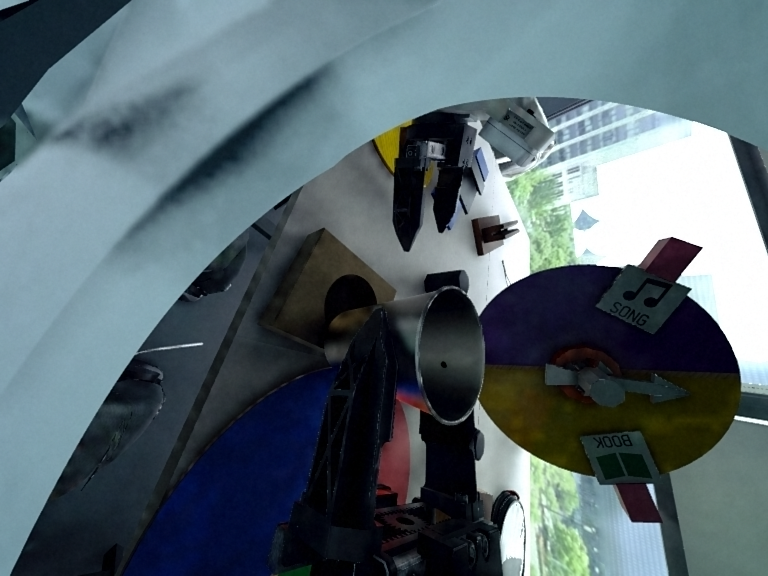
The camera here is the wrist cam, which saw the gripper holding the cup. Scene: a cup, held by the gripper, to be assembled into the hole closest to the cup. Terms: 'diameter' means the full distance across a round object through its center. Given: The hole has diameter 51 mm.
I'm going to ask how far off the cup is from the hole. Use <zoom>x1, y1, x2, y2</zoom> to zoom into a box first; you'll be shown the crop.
<zoom>230, 210, 510, 490</zoom>
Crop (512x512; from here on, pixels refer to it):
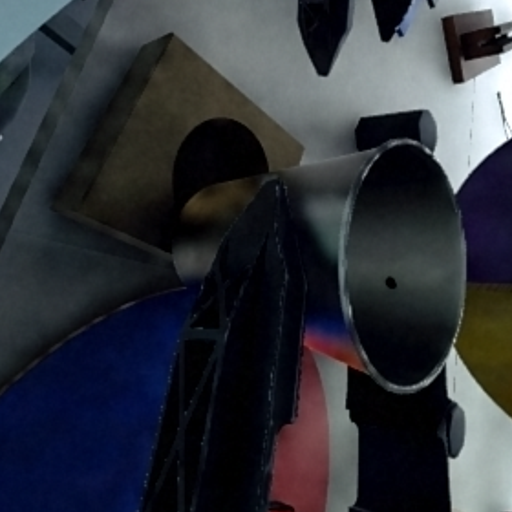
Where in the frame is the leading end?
(221, 240)
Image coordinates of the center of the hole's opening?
(226, 179)
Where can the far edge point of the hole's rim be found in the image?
(269, 184)
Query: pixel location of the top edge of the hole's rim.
(230, 118)
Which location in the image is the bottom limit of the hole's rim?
(221, 242)
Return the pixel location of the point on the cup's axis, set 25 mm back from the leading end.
(264, 244)
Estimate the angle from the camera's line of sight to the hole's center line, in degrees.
39.9°
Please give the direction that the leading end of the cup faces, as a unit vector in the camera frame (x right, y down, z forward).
[-0.70, 0.11, 0.71]
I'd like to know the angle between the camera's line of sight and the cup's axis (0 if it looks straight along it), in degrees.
36.5°
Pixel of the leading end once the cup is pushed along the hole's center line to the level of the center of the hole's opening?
(217, 240)
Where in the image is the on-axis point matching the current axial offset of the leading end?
(230, 179)
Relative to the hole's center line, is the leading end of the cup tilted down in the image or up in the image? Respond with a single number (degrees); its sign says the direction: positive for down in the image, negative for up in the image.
1.7
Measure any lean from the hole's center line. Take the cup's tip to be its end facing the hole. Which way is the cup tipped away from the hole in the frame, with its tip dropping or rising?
dropping
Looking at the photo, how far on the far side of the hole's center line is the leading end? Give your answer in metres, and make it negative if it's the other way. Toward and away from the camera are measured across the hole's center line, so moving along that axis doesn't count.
-0.0025
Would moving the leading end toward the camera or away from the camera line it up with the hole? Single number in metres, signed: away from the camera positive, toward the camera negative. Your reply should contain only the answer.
0.0025
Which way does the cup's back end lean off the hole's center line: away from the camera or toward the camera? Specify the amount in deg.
Toward, 3.2°
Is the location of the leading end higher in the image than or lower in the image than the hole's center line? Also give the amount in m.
Lower, 0.0244 m
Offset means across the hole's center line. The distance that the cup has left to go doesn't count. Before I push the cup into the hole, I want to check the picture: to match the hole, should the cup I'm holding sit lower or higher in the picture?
higher
